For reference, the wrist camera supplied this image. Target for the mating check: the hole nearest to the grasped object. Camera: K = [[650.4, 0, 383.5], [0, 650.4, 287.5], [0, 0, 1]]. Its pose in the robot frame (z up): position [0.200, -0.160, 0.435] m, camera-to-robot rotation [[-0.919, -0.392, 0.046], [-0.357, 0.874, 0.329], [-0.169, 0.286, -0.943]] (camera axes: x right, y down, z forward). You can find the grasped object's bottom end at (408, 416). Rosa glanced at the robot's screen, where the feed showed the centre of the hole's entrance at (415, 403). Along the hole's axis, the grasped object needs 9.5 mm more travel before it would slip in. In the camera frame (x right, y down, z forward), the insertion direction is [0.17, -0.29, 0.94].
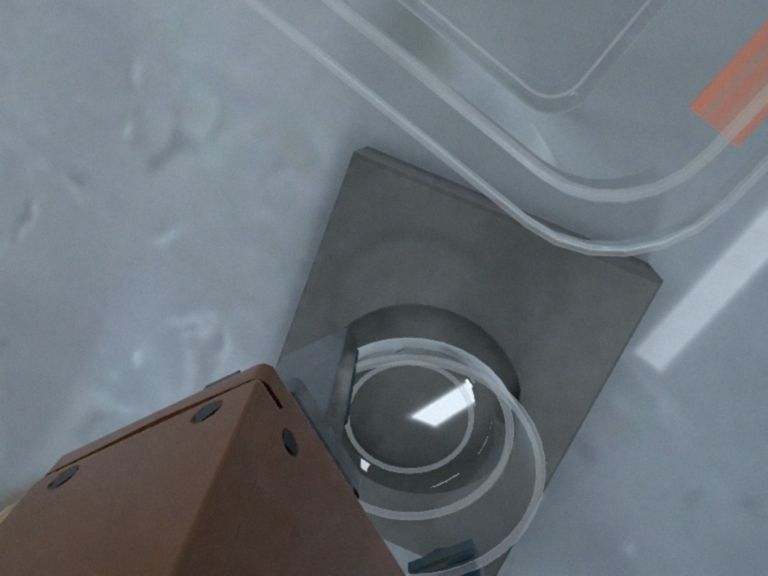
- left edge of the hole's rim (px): (316, 374)
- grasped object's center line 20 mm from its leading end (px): (408, 448)
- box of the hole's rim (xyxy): [315, 304, 522, 493]
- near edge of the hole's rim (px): (442, 307)
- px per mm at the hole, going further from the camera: 2.4
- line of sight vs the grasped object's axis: 32 degrees
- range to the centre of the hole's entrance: 24.4 cm
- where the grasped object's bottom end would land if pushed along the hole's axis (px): (412, 403)

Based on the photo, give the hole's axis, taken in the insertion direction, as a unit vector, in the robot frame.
[0.00, 0.00, -1.00]

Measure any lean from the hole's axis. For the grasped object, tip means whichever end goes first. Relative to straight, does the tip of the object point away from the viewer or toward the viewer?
toward

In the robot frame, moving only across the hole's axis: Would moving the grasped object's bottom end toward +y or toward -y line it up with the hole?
-y

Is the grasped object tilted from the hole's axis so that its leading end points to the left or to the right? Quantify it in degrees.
8 degrees left

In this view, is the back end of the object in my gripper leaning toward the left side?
No

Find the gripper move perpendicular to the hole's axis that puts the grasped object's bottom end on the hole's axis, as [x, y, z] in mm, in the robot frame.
[-1.0, -0.9, 0.0]

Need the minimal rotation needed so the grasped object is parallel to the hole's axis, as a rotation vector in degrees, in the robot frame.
[1, 8, 0]

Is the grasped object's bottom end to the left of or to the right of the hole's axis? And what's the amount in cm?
0.12 cm left

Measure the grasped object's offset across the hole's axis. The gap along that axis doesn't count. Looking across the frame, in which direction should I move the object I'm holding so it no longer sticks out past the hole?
To the right.

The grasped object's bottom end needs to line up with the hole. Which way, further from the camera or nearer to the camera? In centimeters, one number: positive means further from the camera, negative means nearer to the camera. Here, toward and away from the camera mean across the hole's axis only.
-0.07

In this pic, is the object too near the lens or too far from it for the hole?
Too far
